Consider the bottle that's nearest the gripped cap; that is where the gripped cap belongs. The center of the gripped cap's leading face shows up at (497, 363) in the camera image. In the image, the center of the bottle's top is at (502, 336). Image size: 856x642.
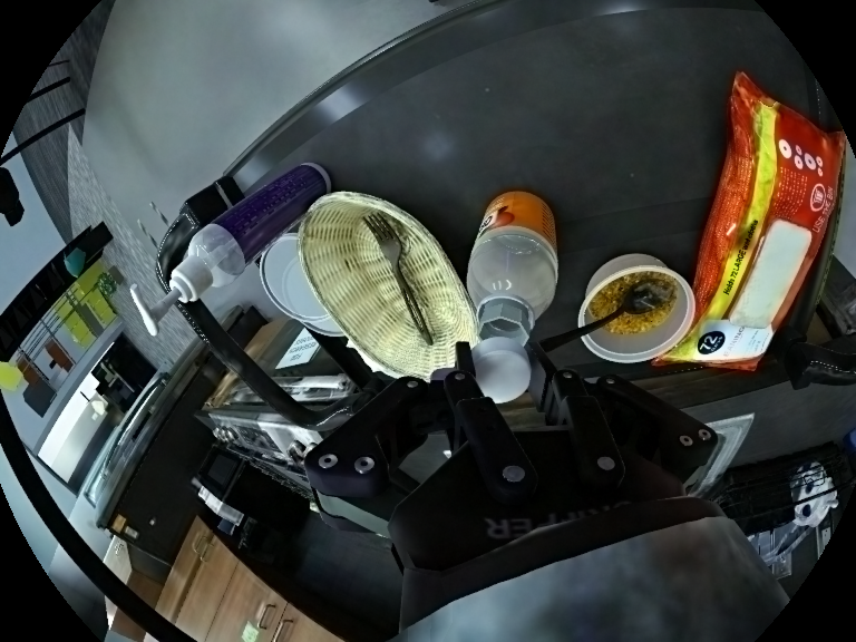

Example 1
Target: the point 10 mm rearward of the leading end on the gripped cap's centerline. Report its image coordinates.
(498, 375)

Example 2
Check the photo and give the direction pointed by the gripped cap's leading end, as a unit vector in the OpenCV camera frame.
[0.09, -0.47, 0.88]

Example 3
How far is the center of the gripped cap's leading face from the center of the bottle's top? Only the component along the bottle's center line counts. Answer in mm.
10.2 mm

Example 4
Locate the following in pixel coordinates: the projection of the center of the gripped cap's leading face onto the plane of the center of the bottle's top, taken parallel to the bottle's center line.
(499, 349)

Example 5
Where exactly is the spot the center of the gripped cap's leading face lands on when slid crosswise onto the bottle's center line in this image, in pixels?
(500, 350)

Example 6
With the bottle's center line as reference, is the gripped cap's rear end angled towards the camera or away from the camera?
Towards

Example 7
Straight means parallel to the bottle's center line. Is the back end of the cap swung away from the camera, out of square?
No

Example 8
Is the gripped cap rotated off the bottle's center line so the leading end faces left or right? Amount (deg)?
Left, 10.9 degrees

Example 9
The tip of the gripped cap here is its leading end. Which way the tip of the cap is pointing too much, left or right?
It points too much to the left.

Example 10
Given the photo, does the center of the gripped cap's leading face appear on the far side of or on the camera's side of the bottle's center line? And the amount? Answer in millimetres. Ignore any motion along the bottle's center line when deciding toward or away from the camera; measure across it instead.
Far side, 10.8 mm

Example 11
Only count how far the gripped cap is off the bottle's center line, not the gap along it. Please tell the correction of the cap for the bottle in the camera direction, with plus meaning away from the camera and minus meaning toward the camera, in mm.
-10.8 mm
